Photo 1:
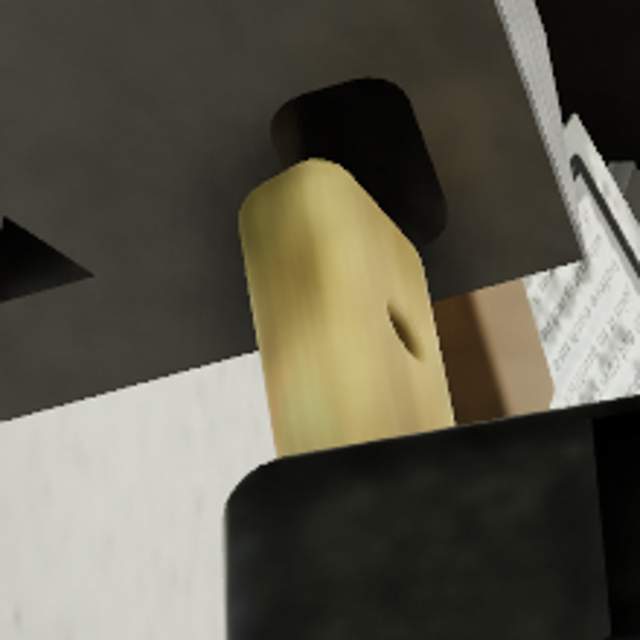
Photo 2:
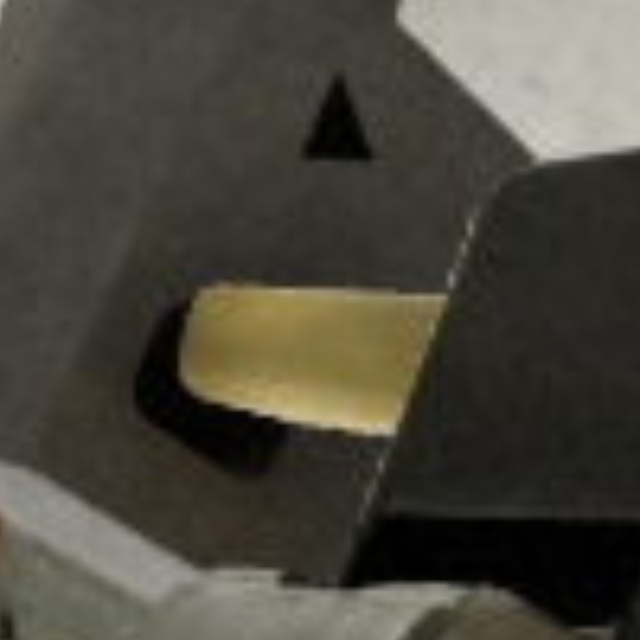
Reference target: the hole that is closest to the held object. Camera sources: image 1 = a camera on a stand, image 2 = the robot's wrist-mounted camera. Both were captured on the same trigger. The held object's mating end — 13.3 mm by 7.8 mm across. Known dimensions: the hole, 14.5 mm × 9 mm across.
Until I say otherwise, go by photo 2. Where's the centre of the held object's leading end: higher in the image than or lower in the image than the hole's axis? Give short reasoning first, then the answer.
Leading end at (240, 353), hole at (218, 394)
Gap along the axis ≈ 1.9 mm
Pushed straight in, it lands at (223, 351)
Its miss has a component of 43.4 px toward the top of the picture
Scale that way ≈ 14.23 px/mm
Offset = 43.4 / 14.23 = 3.0 mm
Answer: higher

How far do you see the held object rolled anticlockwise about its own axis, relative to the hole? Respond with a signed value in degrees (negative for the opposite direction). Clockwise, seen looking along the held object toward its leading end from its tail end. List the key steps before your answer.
Across its leading end, its midline runs from (229, 404) to (251, 301)
Matched to the hole, that would run from (218, 399) to (261, 307)
So it's rolled about 16° anticlockwise
Answer: 16

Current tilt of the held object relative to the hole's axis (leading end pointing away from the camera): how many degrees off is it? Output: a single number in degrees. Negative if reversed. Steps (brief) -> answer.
If it were straight, the held object would be seen about 41° from end-on
It's seen about 37° from end-on
Its tail end leans 41 - 37 = 4° nearer to the camera, so its leading end points further from the camera
Answer: 4
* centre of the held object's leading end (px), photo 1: (325, 217)
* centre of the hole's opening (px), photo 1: (360, 172)
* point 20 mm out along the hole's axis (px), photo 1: (390, 383)
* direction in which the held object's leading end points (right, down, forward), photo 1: [-0.10, -0.67, 0.74]
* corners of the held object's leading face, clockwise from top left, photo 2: (182, 280), (316, 321), (296, 421), (159, 386)
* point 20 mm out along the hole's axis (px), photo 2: (426, 421)
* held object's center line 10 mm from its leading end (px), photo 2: (333, 362)
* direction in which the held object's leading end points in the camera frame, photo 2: [-0.69, 0.06, 0.72]
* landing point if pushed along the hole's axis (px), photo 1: (323, 198)
